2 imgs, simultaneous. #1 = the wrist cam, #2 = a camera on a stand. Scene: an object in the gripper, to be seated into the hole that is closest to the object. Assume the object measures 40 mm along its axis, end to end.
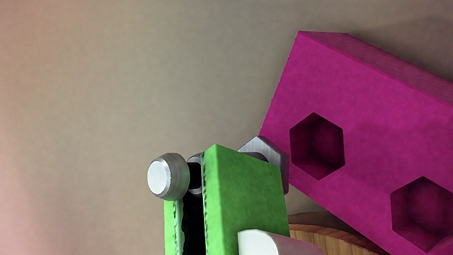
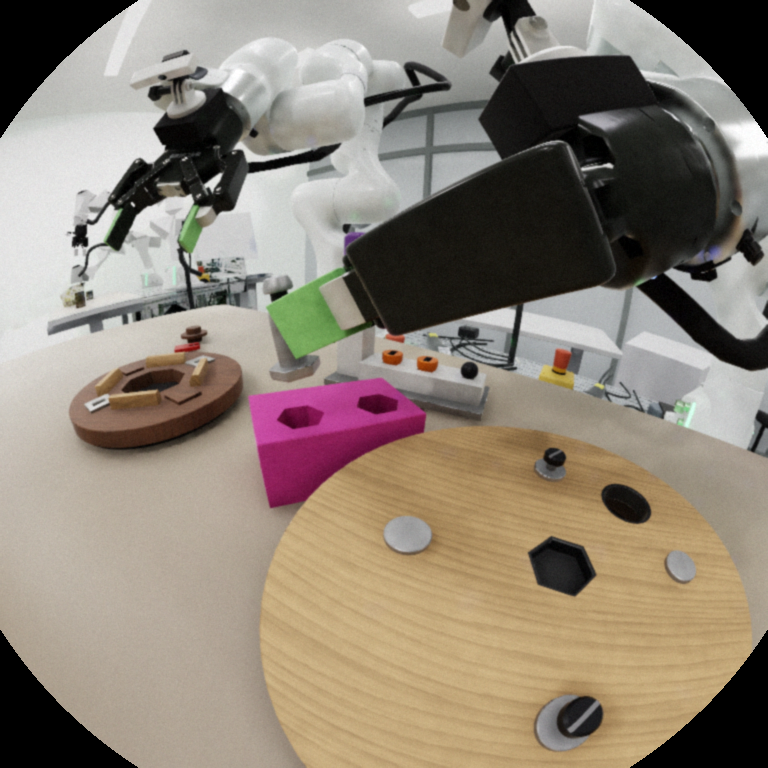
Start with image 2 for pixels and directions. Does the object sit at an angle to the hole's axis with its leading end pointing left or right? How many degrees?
10.5° right
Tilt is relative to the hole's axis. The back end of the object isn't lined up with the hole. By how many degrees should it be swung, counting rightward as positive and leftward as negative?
+10.5°
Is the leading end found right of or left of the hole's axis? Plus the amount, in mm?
1 mm left
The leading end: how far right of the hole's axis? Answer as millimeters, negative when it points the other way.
-1
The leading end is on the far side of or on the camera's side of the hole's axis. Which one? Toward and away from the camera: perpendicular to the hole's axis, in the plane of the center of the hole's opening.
camera's side
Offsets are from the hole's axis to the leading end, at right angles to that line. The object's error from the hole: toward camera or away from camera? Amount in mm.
Toward camera, 6 mm.
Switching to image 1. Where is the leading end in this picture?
(266, 171)
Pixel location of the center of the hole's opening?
(316, 146)
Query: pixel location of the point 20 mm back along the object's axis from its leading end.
(217, 174)
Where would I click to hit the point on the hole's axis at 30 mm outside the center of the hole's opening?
(264, 163)
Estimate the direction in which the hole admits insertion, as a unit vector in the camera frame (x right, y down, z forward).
[0.63, -0.13, 0.76]
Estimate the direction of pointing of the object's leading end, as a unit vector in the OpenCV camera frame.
[0.72, 0.03, 0.69]
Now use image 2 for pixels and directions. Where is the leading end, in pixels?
(296, 373)
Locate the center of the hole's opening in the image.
(300, 416)
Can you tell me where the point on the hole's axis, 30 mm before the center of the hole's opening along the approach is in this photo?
(297, 353)
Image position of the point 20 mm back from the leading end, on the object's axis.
(285, 326)
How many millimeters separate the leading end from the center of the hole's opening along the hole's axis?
23 mm
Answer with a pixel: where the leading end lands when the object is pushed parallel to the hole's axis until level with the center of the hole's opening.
(300, 422)
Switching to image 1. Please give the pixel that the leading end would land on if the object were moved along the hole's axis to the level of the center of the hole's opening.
(306, 158)
